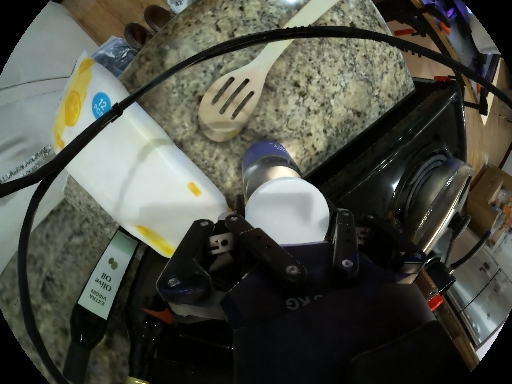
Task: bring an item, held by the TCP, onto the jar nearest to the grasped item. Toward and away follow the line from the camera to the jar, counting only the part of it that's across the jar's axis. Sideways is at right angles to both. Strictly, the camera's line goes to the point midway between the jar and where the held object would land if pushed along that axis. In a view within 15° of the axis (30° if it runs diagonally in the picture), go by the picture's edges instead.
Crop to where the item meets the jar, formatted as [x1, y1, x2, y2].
[230, 100, 390, 260]
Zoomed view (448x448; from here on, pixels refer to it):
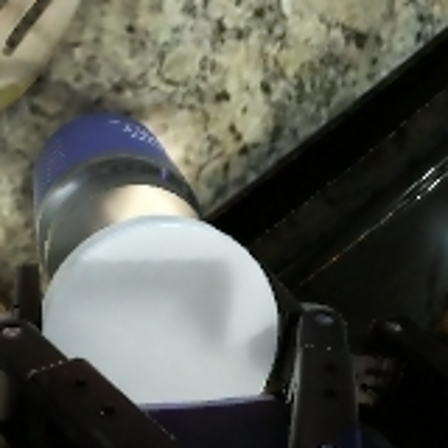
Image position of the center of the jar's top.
(130, 262)
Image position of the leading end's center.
(156, 334)
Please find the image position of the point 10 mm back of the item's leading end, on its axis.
(164, 346)
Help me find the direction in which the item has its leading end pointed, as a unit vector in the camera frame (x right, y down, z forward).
[-0.07, -0.18, 0.98]
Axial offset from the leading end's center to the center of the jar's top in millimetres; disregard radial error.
45.1 mm
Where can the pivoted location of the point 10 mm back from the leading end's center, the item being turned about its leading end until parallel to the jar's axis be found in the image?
(165, 357)
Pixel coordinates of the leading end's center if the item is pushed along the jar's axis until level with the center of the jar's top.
(126, 253)
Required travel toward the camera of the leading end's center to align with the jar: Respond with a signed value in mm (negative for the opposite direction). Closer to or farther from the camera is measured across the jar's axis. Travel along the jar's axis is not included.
-4.0
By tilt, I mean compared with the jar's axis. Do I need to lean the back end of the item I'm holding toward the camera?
No.
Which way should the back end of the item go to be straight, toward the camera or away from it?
Away from the camera, by 19.1°.
